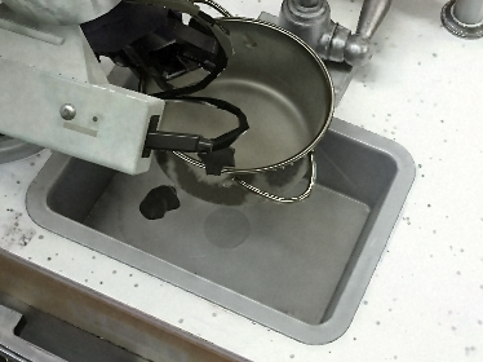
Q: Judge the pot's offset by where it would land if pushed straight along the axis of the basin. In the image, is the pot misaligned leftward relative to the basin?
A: No

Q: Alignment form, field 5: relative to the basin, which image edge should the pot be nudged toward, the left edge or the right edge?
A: Left edge

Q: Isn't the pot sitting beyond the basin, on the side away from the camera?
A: Yes

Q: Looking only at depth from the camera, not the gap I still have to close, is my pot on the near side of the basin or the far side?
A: It's on the far side.

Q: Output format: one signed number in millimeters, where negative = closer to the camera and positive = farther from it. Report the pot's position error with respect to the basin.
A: 13.7
